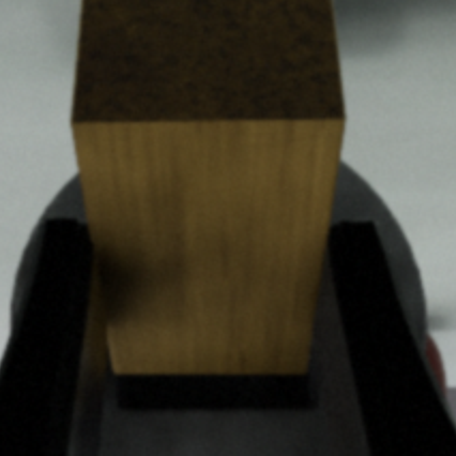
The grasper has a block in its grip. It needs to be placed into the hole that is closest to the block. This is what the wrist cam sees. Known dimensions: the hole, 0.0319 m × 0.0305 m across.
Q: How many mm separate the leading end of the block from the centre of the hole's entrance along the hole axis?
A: Can't tell exactly from nearly end-on: roughly 0 to 15 mm. A side view would settle it.
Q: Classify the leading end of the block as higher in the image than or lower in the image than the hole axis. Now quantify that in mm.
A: 2 mm higher
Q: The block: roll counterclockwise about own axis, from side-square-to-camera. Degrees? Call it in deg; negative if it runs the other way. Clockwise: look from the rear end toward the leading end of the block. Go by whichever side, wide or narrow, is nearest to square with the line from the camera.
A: 0
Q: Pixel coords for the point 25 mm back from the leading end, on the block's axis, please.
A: (207, 200)
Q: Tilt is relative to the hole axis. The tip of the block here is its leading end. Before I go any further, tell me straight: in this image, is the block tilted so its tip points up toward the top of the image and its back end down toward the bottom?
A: No
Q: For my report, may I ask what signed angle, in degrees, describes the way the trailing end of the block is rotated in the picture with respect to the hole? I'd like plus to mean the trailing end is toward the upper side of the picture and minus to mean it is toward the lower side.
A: +20°
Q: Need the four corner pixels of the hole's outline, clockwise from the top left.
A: (118, 224), (310, 221), (319, 409), (117, 410)
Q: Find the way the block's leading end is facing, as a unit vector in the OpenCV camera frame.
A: [0.06, 0.59, 0.80]
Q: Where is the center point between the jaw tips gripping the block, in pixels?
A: (208, 261)
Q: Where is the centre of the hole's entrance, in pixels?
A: (215, 314)
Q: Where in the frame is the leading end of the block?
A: (208, 294)
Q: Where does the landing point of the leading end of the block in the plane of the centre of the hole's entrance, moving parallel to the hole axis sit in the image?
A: (208, 302)
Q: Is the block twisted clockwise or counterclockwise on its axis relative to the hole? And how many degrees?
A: 0°
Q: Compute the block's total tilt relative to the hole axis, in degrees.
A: 20
